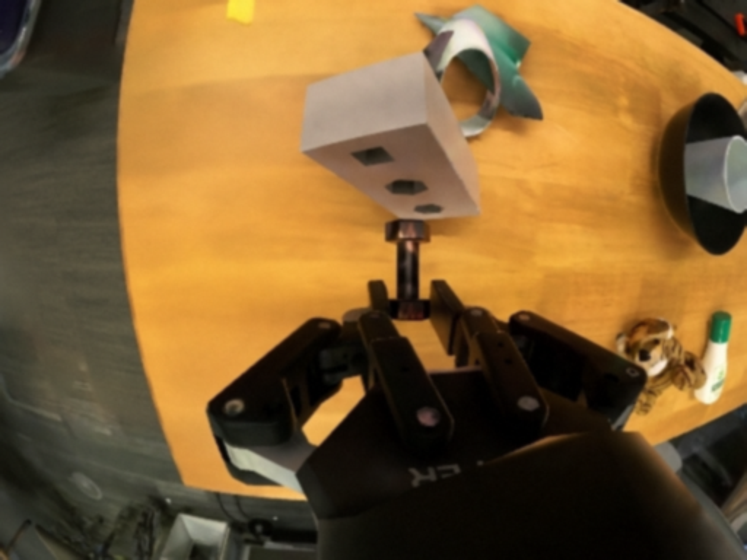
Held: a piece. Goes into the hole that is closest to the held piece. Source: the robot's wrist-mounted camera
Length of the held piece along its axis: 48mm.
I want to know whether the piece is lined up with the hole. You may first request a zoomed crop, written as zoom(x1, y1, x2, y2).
zoom(310, 150, 510, 350)
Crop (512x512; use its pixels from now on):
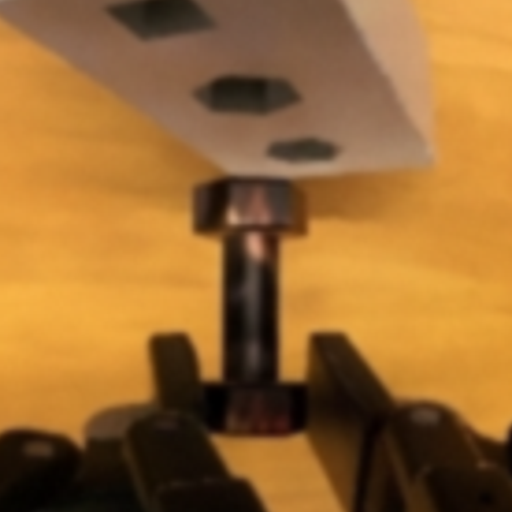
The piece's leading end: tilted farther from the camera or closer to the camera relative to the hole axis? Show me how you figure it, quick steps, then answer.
If it were straight, the piece would be seen about 74° from end-on
It's seen about 79° from end-on
Its tail end leans 79 - 74 = 5° farther from the camera, so its leading end points closer to the camera
Answer: Closer
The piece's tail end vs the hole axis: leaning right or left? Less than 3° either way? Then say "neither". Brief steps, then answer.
Leading end at (250, 183)
30 mm back along its center line: (250, 338)
If it were straight, that would be at (250, 337)
The difference has a component of 0.4 px right
At about 5.22 px/mm, that's 0.4 / 5.22 = 0.1 mm
Its tail end leans asin(0.1 / 30) = 0° that way
Answer: neither
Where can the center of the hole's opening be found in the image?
(246, 96)
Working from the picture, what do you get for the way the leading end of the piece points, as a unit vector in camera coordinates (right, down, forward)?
[0.01, -1.00, 0.02]
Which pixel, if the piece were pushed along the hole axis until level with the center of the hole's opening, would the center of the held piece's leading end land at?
(250, 96)
